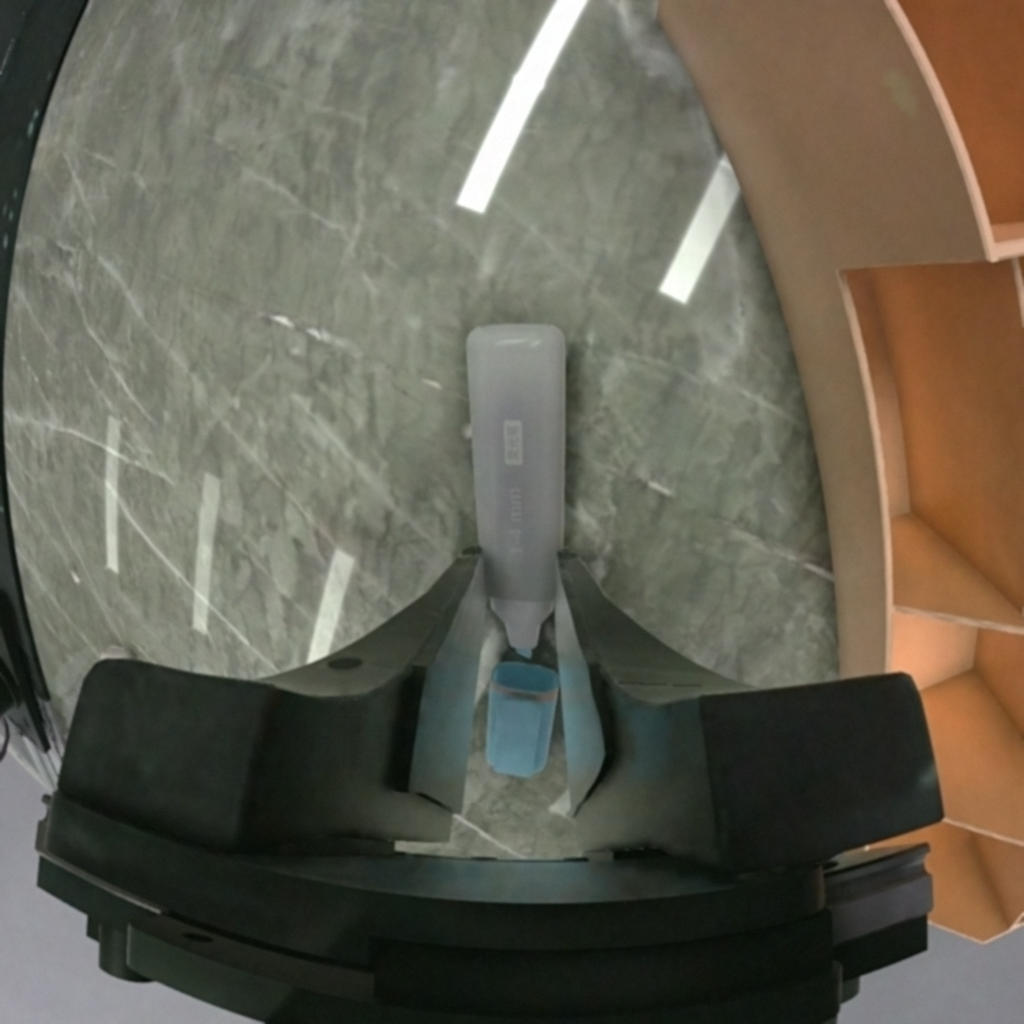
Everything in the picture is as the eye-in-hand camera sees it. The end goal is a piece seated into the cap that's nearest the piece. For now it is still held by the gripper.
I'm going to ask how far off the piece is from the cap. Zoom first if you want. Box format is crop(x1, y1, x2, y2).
crop(430, 560, 610, 740)
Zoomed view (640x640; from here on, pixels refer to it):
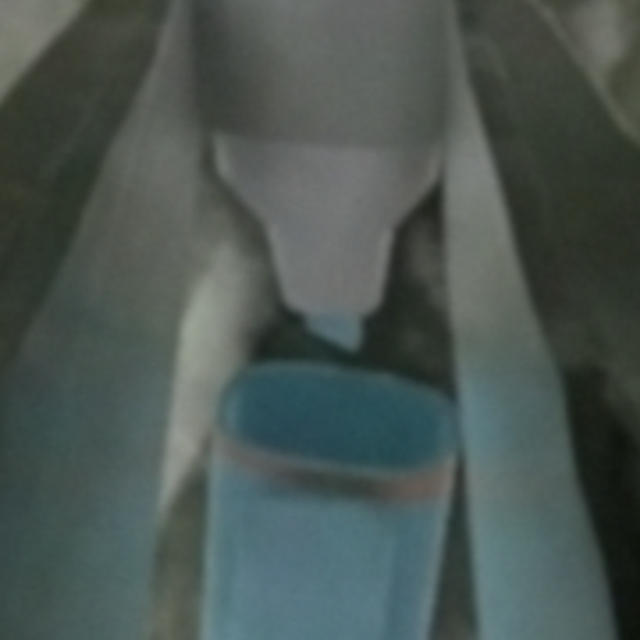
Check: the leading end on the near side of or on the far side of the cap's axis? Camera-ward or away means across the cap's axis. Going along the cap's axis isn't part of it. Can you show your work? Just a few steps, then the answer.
Leading end at (343, 342), cap at (338, 417)
Gap along the axis ≈ 11.2 mm
Pushed straight in, it lands at (333, 433)
Its miss has a component of 16.4 px to the near side
Scale that way ≈ 6.85 px/mm
Offset = 16.4 / 6.85 = 2.4 mm
=> Near side
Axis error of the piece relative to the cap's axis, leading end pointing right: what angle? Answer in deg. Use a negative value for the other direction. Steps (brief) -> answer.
Leading end at (343, 342)
30 mm back along its center line: (338, 72)
If it were straight, that would be at (371, 57)
The difference has a component of 31.8 px left
At about 12.23 px/mm, that's 31.8 / 12.23 = 2.6 mm
Its rear end leans asin(2.6 / 30) = 5° that way, so its leading end points right
=> +5
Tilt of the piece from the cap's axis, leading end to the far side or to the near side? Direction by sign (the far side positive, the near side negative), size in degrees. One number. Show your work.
Leading end at (343, 342)
30 mm back along its center line: (338, 72)
If it were straight, that would be at (371, 57)
The difference has a component of 15.6 px to the near side
At about 6.09 px/mm, that's 15.6 / 6.09 = 2.6 mm
Its rear end leans asin(2.6 / 30) = 5° that way, so its leading end points to the far side
=> +5
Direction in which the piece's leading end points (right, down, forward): [0.03, 0.89, 0.46]
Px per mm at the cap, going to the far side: 6.8
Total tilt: 7°
